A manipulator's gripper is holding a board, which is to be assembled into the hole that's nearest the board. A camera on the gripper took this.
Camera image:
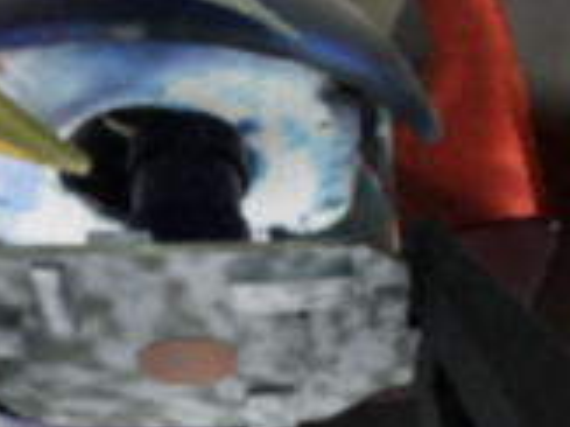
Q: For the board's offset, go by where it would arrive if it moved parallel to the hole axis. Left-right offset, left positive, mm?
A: -5.8 mm
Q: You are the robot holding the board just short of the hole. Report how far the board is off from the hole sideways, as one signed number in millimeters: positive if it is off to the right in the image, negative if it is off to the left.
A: +5.8 mm
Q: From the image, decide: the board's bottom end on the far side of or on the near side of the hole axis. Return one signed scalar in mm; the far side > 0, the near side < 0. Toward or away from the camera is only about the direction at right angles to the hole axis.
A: -4.0
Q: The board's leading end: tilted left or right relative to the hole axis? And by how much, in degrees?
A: right, 1°
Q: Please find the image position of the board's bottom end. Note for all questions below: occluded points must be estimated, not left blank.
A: [187, 150]
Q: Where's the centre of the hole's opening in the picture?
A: [145, 168]
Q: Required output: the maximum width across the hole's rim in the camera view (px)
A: 169 px
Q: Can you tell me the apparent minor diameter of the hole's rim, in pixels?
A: 114 px
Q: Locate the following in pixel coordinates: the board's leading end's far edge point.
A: [186, 190]
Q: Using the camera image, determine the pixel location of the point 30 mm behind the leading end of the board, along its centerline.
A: [187, 336]
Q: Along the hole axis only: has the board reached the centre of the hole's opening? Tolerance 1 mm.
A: yes
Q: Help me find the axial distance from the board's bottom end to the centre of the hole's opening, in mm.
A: 0.3 mm
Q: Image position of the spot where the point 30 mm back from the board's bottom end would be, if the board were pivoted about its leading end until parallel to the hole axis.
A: [191, 337]
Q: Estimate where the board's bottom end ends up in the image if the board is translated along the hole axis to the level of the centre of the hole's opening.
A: [187, 149]
